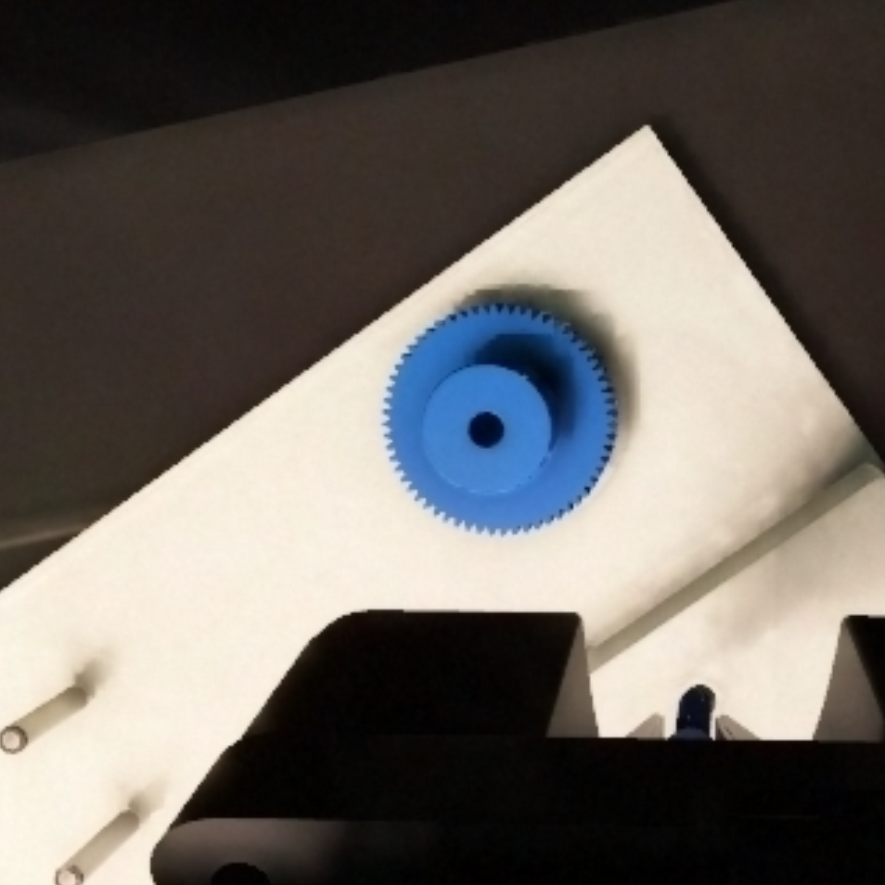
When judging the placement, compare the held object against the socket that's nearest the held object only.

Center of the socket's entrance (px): (699, 701)
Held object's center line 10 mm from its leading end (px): (693, 728)
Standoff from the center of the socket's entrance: 13.7 mm
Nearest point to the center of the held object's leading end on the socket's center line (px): (701, 735)
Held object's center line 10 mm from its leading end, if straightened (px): (696, 731)
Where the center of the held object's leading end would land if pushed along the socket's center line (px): (693, 673)
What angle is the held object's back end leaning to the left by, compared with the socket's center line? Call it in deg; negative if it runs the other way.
4
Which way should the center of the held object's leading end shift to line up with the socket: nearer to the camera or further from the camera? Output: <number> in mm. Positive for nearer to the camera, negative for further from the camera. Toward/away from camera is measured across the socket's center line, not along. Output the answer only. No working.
-7.8
